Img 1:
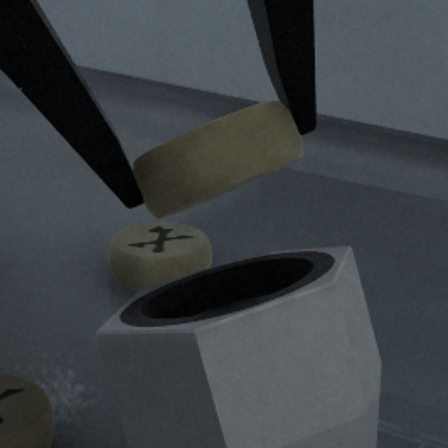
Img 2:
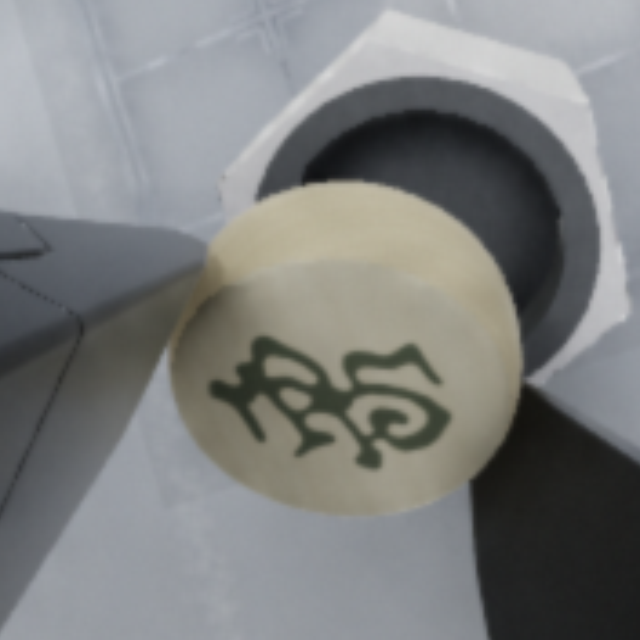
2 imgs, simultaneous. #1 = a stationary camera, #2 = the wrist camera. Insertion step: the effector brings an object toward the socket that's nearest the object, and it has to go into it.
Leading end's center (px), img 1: [230, 188]
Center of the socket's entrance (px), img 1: [227, 286]
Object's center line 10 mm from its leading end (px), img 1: [212, 145]
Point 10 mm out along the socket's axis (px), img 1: [215, 242]
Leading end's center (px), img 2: [352, 310]
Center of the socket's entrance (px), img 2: [421, 248]
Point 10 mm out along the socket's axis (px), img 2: [417, 280]
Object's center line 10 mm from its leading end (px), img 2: [342, 374]
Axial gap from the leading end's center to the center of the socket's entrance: 20 mm
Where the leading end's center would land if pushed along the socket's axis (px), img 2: [371, 241]
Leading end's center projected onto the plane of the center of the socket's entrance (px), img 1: [254, 276]
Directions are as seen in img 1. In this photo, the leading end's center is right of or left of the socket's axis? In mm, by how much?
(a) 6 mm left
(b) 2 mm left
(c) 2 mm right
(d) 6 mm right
d
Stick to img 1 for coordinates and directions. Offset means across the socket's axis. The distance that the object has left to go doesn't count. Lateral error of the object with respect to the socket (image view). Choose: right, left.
Right
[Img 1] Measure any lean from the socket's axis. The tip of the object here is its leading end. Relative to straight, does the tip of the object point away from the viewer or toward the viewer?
toward
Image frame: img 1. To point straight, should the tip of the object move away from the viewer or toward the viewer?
away
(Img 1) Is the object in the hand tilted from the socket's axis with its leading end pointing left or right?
Right
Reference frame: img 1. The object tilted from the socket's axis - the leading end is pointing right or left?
Right
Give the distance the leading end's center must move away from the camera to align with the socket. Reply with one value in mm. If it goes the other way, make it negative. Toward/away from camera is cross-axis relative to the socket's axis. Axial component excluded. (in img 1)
-3
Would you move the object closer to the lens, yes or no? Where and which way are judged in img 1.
Yes
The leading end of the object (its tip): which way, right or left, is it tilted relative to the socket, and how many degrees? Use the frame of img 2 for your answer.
Left, 4°
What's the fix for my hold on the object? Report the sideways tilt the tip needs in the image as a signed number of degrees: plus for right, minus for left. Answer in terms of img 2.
4°
